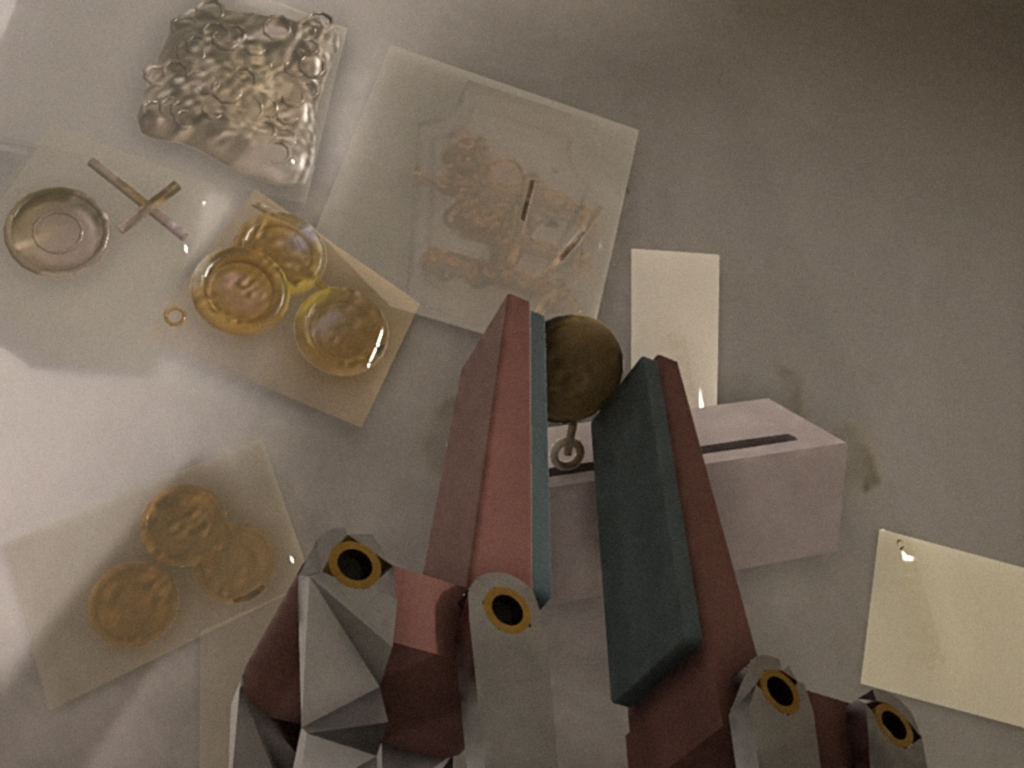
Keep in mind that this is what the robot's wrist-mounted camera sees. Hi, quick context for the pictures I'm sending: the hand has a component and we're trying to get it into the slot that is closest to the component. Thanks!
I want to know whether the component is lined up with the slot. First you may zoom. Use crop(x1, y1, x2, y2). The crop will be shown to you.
crop(380, 260, 680, 560)
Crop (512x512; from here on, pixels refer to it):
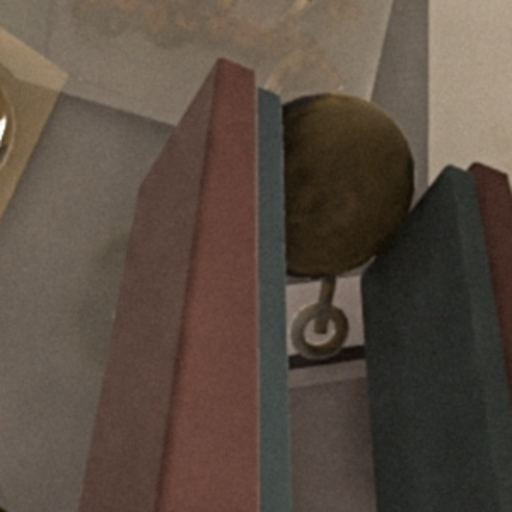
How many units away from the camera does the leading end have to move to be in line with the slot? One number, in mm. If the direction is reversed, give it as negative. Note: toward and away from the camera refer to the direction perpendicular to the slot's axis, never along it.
0
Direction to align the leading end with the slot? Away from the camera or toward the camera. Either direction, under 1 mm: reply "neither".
neither
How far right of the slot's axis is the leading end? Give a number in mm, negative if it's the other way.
-1
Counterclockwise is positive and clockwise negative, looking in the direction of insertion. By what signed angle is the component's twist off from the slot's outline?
-9°
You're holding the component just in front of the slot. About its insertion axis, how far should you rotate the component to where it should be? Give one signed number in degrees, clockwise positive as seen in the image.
-9°
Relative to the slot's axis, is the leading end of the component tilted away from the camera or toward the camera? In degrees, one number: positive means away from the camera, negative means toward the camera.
5
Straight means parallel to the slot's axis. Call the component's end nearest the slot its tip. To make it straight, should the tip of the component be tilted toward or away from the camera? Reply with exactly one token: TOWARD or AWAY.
TOWARD
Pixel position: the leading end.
[318, 357]
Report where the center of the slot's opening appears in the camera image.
[324, 357]
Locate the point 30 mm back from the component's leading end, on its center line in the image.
[322, 107]
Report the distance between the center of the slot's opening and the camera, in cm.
18.1 cm
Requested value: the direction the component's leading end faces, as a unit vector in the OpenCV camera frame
[0.01, 0.92, 0.40]
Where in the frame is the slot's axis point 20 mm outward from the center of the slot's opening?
[324, 189]
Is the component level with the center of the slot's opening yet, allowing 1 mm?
Yes
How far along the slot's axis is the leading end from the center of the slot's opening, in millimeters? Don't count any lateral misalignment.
0 mm
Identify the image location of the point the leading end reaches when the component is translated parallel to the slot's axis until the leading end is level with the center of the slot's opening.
[318, 358]
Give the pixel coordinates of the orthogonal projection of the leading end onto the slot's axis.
[324, 355]
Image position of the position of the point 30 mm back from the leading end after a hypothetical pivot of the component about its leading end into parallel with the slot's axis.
[318, 99]
